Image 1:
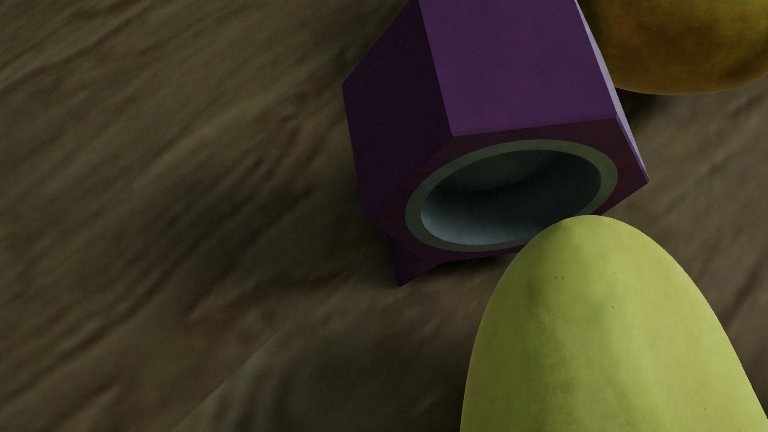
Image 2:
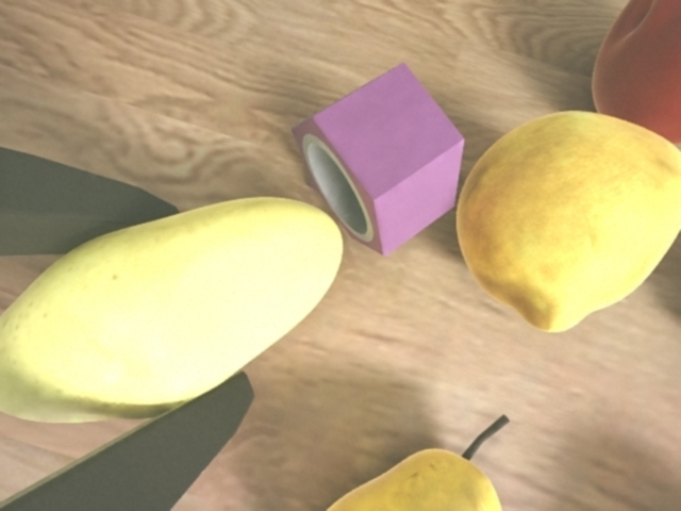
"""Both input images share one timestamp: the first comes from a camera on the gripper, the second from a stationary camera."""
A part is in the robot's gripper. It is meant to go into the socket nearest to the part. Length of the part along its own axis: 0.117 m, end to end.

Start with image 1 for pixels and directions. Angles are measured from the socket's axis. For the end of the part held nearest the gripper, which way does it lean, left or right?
left

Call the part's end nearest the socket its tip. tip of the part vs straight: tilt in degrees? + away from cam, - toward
-2°

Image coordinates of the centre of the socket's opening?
(510, 200)

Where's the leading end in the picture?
(585, 220)

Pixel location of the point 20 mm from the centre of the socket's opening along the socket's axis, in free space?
(535, 291)

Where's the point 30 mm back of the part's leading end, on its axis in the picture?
(598, 376)

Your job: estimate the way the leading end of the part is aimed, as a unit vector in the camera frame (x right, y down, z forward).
[0.03, -0.92, 0.40]

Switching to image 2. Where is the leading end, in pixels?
(338, 229)

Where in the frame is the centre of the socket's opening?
(336, 191)

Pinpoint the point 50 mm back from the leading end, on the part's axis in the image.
(204, 291)

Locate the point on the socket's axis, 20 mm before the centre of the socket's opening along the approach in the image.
(290, 222)

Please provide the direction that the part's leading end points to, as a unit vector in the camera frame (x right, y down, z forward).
[0.90, -0.42, 0.04]

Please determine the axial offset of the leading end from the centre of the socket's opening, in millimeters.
8.2 mm

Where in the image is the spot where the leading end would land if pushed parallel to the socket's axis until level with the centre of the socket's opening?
(357, 216)

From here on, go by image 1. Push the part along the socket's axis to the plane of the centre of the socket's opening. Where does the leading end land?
(573, 184)
